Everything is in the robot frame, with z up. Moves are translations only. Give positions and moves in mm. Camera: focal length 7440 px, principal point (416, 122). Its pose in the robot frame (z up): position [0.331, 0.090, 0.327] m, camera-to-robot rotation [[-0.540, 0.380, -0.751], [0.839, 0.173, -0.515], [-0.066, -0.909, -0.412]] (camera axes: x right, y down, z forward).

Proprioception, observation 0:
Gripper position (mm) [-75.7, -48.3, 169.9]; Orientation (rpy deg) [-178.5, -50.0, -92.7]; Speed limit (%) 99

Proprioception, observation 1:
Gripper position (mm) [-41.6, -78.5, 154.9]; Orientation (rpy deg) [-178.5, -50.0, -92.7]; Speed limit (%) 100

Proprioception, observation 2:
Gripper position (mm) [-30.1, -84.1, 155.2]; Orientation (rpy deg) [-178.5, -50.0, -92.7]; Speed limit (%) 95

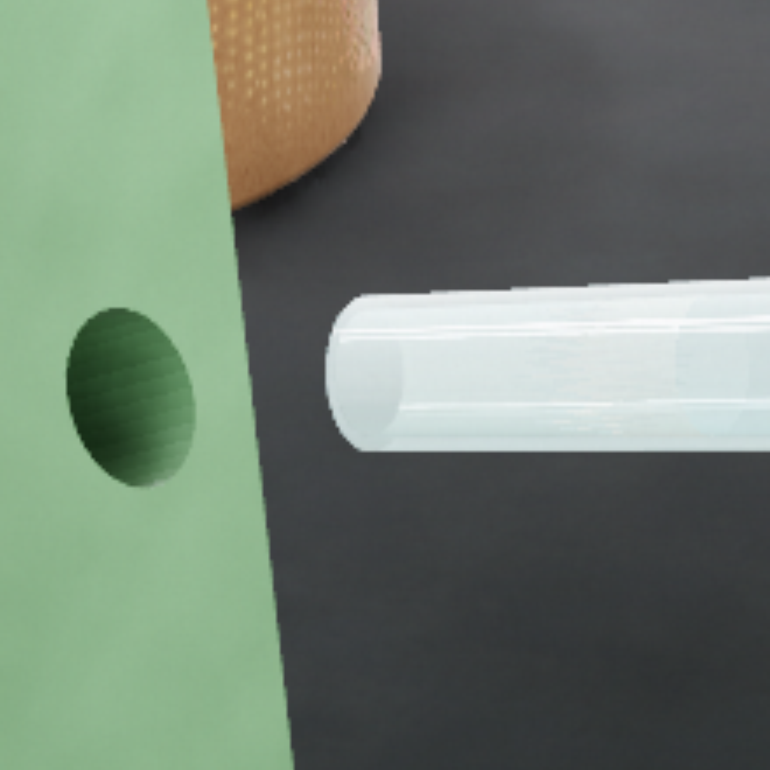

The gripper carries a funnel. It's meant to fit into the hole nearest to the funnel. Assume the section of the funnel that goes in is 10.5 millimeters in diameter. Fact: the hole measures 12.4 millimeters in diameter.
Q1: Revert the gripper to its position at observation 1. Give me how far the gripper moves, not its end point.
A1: [-11.5, 5.6, -0.3]
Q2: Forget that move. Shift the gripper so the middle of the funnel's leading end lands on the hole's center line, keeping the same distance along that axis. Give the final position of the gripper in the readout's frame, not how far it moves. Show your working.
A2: Now at [-30.1, -84.1, 155.2]
Move by [-2.0, -0.9, 2.0]
x: -30.1 - 2.0 = -32.1
y: -84.1 - 0.9 = -85.0
z: 155.2 + 2.0 = 157.2
=> [-32.1, -85.0, 157.2]
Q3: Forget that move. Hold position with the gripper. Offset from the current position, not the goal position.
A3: [0.0, 0.0, 0.0]
